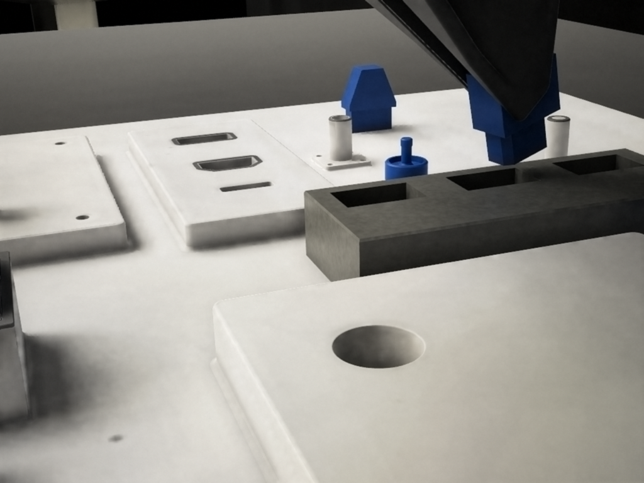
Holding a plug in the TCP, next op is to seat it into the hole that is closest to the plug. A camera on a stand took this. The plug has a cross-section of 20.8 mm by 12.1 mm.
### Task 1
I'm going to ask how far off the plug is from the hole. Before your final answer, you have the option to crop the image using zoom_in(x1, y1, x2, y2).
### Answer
zoom_in(360, 30, 630, 300)
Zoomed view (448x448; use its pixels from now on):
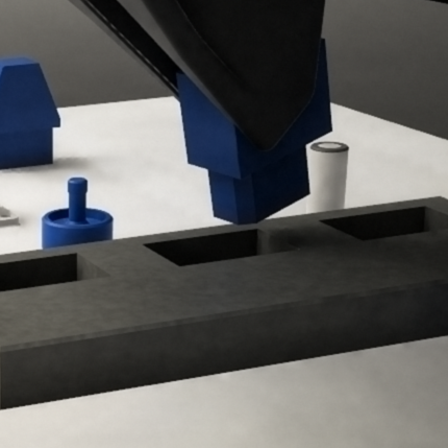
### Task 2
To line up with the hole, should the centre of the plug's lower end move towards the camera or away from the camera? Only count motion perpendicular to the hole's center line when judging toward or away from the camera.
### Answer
Towards
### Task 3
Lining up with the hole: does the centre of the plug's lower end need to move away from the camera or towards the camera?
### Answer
Towards
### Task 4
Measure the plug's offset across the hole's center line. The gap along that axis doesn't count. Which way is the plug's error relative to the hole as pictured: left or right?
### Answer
Right
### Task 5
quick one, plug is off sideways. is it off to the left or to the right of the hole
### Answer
to the right
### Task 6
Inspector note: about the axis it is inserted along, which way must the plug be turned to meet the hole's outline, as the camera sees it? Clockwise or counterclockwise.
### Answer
clockwise
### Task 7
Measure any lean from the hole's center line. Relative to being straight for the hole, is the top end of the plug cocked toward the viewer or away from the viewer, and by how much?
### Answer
Toward the viewer, 10°
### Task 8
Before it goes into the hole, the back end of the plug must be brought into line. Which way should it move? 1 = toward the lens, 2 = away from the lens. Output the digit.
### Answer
2
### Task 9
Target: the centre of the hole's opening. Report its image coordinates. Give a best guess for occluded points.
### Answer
(220, 246)
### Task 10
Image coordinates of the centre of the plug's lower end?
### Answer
(266, 203)
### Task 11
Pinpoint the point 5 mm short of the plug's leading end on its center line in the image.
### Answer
(263, 175)
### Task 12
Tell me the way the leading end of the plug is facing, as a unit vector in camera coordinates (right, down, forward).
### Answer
[0.20, 0.85, 0.48]
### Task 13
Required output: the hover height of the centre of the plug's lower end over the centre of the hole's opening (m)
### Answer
0.0057 m
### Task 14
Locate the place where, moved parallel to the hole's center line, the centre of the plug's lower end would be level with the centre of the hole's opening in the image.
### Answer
(264, 235)
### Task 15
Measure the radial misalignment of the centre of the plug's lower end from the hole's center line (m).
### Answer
0.0100 m
